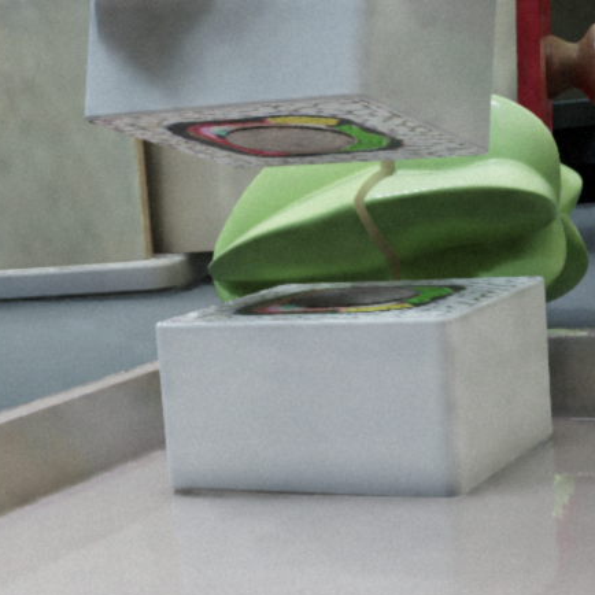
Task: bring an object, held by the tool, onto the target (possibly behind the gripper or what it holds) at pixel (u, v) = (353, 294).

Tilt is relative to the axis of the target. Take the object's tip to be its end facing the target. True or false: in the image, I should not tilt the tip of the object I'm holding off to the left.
True
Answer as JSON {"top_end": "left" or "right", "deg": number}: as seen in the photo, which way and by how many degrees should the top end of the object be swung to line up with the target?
{"top_end": "left", "deg": 7}
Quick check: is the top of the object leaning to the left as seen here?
No.
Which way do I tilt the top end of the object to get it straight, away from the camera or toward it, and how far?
Toward the camera, 12 degrees
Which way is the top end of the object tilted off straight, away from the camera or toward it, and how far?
Away from the camera, 12 degrees
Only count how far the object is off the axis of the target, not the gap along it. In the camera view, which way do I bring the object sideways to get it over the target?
To the right
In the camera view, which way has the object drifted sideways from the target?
To the left
